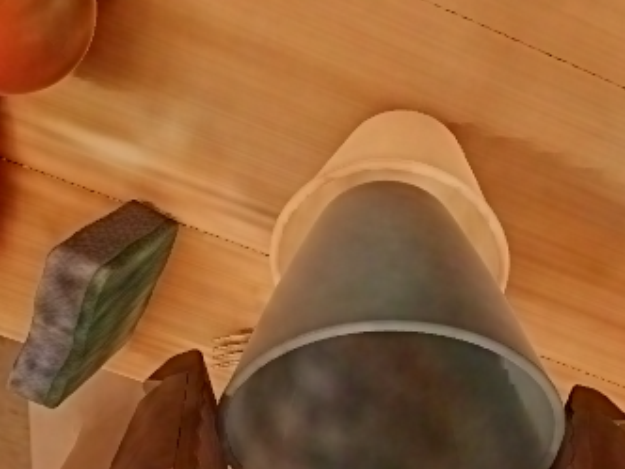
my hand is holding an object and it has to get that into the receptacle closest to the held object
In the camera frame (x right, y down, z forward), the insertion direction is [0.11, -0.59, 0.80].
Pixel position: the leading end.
[384, 239]
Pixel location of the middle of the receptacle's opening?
[386, 273]
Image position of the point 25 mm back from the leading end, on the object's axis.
[385, 286]
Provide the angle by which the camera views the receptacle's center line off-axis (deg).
36
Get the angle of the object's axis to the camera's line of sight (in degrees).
36
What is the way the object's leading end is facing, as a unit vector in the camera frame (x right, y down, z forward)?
[0.02, -0.65, 0.76]
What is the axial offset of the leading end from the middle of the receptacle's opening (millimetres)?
4
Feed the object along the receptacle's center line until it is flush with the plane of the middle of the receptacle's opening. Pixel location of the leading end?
[385, 232]
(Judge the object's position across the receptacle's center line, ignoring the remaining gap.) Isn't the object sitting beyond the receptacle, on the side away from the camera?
No
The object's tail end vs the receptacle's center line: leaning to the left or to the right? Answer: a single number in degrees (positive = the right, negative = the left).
6
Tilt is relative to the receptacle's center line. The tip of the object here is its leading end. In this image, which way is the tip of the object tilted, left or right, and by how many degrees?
Left, 6 degrees
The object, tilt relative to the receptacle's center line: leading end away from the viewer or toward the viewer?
Toward
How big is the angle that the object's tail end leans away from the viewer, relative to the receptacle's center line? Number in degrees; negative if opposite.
4
